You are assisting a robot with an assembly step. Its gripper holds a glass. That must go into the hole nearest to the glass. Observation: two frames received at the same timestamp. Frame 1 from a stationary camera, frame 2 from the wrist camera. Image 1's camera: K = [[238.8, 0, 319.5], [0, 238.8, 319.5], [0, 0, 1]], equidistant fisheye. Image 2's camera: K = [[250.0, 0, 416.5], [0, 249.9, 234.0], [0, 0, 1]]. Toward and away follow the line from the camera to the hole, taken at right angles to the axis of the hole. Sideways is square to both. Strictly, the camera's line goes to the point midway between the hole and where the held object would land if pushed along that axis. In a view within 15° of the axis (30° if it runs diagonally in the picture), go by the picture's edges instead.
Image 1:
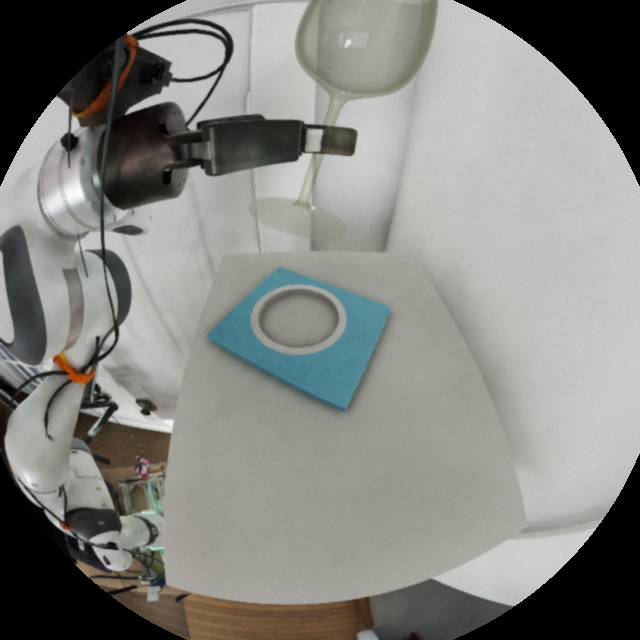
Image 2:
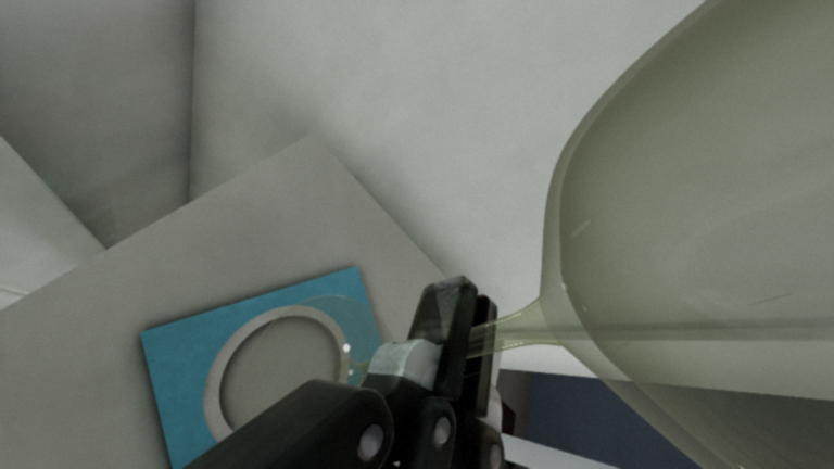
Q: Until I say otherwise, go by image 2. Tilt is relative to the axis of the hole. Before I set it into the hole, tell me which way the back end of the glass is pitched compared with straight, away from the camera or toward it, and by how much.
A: Away from the camera by 2°
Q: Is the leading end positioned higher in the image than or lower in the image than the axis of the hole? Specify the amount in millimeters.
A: higher, 3 mm
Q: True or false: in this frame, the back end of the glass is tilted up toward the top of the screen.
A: True
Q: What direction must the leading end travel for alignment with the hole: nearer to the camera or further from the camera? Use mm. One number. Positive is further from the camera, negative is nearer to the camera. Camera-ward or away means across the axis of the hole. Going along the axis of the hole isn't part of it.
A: 11
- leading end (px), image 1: [298, 216]
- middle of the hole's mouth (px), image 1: [298, 314]
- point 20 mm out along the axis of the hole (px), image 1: [298, 301]
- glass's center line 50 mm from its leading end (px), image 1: [316, 159]
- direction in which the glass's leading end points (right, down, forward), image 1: [-0.30, 0.68, 0.67]
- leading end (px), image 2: [337, 380]
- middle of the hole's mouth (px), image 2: [289, 373]
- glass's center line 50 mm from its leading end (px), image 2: [412, 359]
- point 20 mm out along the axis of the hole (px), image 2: [297, 375]
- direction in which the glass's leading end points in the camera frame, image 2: [-0.72, 0.46, 0.51]
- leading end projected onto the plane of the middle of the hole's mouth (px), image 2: [277, 364]
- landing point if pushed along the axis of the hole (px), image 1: [298, 307]
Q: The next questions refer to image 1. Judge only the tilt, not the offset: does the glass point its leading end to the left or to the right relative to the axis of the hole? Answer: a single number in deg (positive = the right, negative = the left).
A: -15
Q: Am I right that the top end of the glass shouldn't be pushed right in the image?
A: Yes
